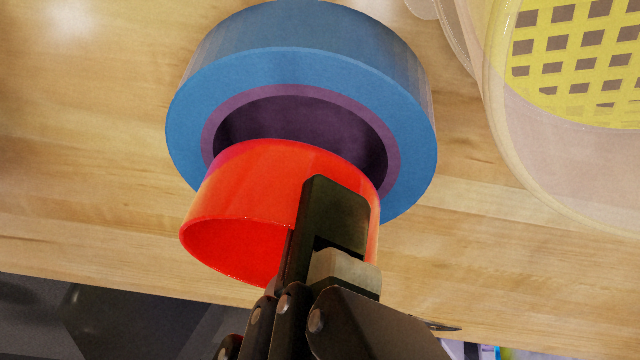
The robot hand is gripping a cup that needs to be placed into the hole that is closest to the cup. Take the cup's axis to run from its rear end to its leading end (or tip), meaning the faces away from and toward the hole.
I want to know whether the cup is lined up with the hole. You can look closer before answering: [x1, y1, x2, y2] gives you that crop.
[120, 10, 440, 330]
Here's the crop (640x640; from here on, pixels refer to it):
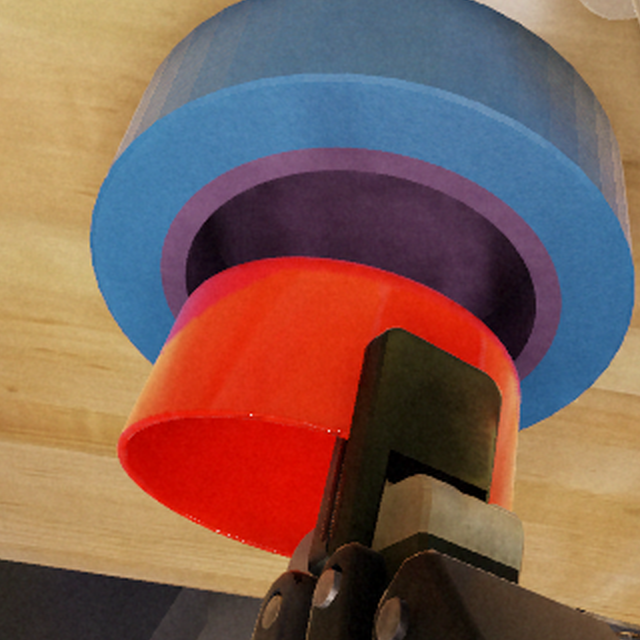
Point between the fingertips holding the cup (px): (423, 373)
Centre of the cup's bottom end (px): (354, 347)
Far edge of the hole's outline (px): (343, 407)
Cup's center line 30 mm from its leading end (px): (317, 483)
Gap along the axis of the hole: 8.2 mm
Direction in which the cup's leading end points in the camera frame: [0.20, -0.84, 0.50]
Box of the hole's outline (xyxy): [185, 170, 536, 410]
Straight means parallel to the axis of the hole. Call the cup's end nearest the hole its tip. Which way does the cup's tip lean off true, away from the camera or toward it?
Toward
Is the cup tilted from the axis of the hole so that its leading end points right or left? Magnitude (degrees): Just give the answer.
Right, 5°
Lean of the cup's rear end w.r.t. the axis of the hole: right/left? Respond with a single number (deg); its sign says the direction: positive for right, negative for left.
-5
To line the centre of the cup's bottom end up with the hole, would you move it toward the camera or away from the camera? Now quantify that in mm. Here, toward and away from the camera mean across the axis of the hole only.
Toward, 3.0 mm
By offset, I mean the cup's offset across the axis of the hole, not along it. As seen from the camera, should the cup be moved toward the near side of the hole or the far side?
near
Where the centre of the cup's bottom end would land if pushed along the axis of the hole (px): (359, 317)
